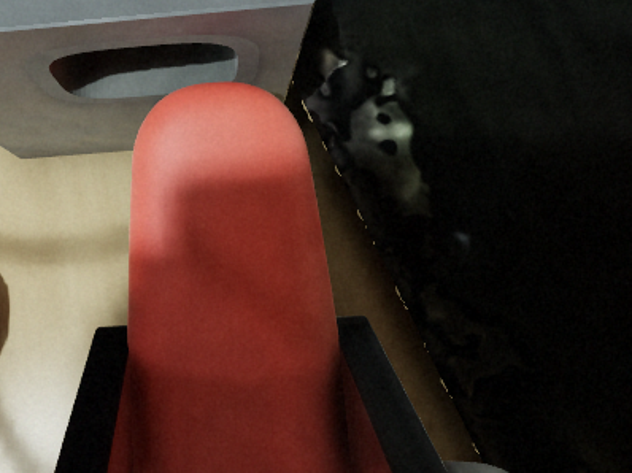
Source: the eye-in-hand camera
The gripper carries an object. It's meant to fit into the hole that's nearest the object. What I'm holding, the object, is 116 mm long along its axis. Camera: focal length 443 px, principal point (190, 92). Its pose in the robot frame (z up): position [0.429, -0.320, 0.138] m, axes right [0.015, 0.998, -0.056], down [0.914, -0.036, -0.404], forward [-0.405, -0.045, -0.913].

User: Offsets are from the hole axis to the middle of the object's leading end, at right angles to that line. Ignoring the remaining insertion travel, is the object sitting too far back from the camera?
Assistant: No.
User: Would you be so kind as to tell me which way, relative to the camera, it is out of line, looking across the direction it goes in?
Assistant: Toward the camera
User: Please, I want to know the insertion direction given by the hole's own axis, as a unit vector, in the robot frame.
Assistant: [-1.00, -0.04, 0.00]
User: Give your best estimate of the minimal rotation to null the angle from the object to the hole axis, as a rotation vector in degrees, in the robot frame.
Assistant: [1, -18, 1]
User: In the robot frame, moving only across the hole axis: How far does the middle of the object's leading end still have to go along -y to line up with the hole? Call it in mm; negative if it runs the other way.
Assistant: 13.9
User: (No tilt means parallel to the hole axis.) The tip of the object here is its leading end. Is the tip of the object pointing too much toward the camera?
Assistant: Yes
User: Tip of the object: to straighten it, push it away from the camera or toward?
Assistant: Away
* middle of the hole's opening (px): (146, 73)
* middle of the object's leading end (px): (214, 84)
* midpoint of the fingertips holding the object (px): (232, 357)
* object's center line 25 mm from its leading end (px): (222, 208)
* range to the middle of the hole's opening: 9.4 cm
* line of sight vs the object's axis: 83 deg
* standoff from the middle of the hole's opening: 3.8 mm
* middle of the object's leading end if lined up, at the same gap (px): (146, 90)
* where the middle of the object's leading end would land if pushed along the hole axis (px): (212, 67)
